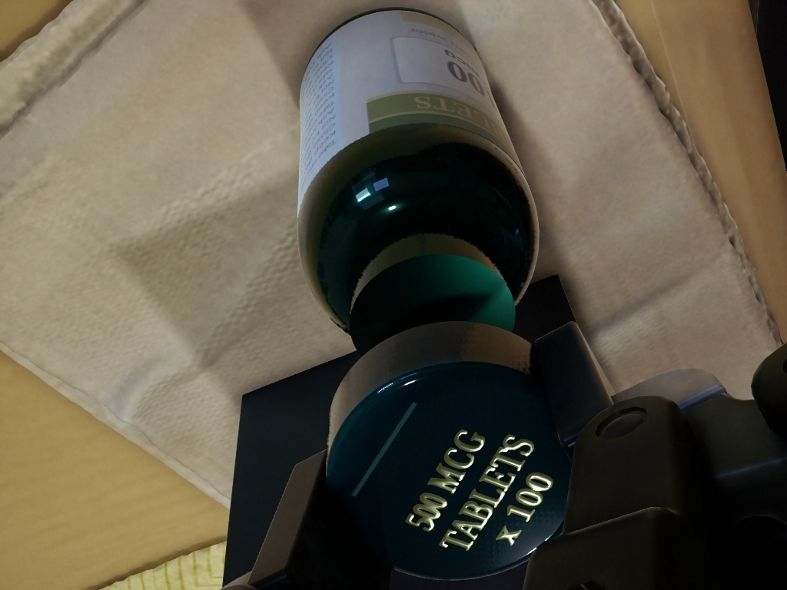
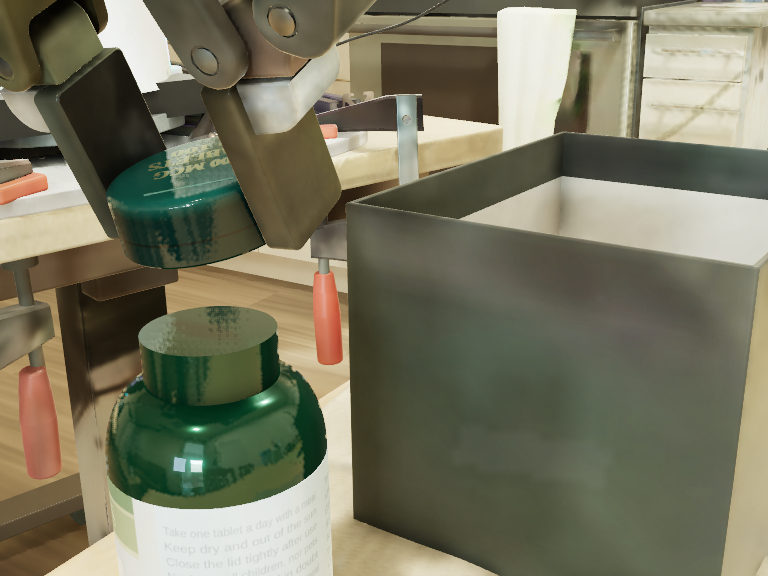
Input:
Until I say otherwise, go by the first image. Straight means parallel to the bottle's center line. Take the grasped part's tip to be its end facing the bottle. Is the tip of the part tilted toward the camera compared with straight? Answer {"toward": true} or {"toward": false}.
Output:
{"toward": false}
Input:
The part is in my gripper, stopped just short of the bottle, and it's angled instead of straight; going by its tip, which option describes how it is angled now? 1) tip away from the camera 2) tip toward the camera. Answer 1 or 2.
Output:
1
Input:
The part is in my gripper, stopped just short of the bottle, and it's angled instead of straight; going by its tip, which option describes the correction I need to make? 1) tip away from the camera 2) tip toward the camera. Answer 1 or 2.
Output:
2
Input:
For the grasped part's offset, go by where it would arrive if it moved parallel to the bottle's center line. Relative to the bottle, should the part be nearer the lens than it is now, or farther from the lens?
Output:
Nearer
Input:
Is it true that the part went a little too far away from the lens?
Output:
Yes
